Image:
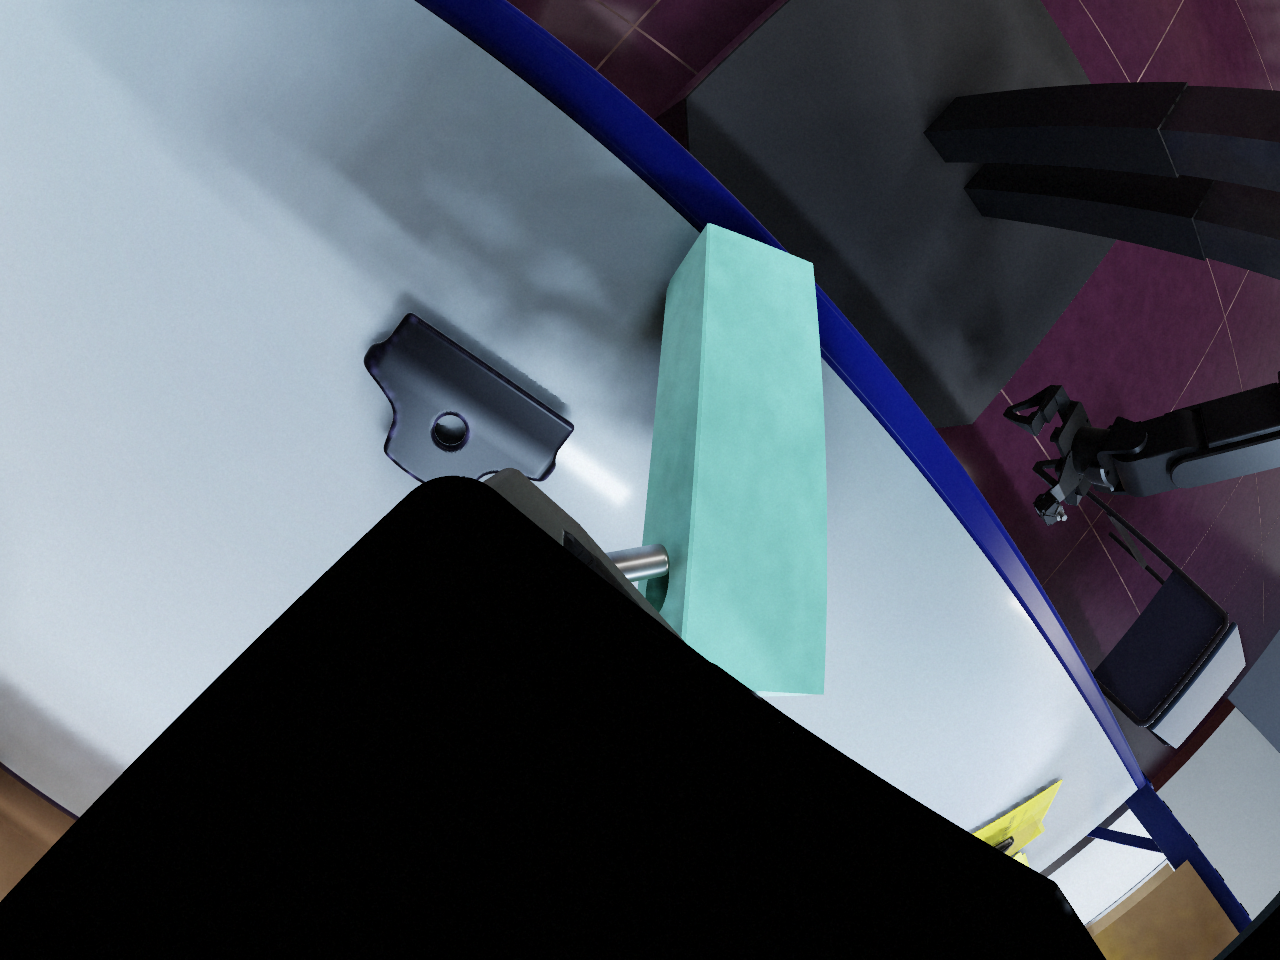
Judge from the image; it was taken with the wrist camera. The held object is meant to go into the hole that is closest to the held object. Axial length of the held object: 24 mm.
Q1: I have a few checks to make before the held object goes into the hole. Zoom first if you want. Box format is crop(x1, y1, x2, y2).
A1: crop(580, 440, 800, 660)
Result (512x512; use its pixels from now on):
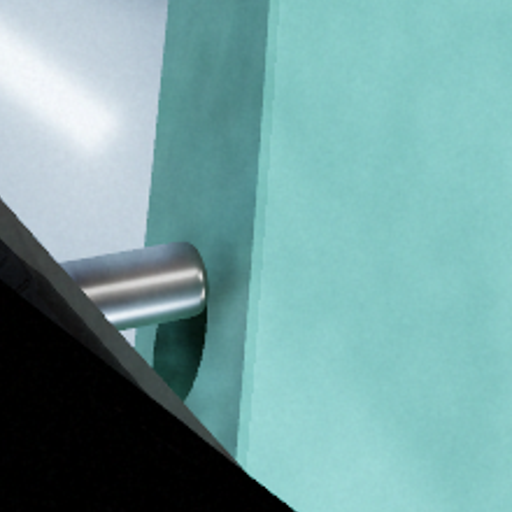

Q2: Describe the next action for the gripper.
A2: Swing the held object's tail end 20° up in the image, pivoting on its leading end. Move the held object 4.3 mm down in the image and 4.9 mm away from the camera. Then push it straight in.

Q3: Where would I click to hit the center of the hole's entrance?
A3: (178, 340)

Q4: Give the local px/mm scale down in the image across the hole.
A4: 14.8

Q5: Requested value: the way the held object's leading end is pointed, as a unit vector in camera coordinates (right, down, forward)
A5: [0.93, -0.13, 0.34]

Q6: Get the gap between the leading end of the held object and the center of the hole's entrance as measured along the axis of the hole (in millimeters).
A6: 1.2 mm

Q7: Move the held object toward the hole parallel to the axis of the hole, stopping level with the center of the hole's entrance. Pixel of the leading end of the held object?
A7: (215, 280)

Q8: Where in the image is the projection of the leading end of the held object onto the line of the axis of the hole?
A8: (161, 337)
